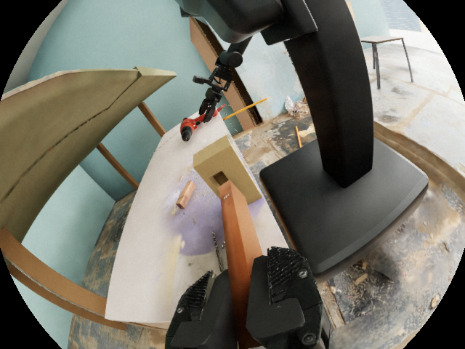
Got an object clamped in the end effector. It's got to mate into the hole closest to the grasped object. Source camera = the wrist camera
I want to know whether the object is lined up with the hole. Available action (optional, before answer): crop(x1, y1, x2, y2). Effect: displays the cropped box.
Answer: crop(140, 150, 300, 310)
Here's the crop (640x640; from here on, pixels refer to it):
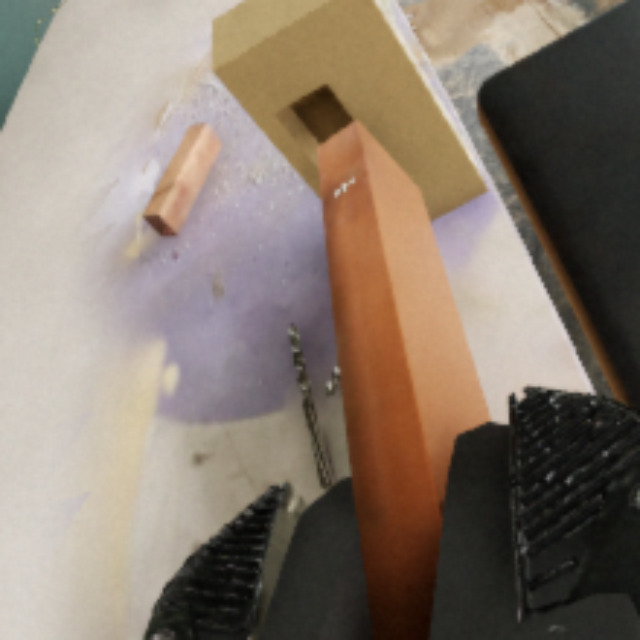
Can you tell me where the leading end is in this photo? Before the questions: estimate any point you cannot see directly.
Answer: [369, 170]
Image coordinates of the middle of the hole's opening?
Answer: [330, 138]
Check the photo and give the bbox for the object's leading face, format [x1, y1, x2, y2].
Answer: [315, 118, 421, 217]
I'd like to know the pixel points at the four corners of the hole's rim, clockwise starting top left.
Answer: [273, 113], [326, 83], [383, 160], [333, 187]
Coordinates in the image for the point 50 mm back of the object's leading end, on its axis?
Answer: [389, 260]
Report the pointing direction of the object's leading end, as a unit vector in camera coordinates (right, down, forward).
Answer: [-0.11, -0.45, 0.89]
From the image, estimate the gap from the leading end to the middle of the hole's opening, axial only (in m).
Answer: 0.021 m
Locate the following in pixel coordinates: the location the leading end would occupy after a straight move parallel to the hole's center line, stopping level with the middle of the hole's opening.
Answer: [359, 136]
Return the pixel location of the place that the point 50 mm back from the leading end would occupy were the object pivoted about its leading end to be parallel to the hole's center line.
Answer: [400, 272]
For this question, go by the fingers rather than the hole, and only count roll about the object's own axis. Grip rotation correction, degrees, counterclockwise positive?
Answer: -8°
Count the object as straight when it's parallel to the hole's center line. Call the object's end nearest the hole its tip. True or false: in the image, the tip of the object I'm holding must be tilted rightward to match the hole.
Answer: False
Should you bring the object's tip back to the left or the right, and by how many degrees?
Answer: The left, 3°
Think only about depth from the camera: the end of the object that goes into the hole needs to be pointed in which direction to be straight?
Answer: Toward the camera
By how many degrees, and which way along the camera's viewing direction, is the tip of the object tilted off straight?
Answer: 7° away from the camera
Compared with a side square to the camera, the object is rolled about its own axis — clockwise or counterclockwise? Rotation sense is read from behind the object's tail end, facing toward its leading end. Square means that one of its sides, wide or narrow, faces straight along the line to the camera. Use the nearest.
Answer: counterclockwise
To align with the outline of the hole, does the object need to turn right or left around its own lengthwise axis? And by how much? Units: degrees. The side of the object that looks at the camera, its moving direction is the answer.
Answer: right, 7°
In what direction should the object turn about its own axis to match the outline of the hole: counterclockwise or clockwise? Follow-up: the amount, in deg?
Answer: clockwise, 7°
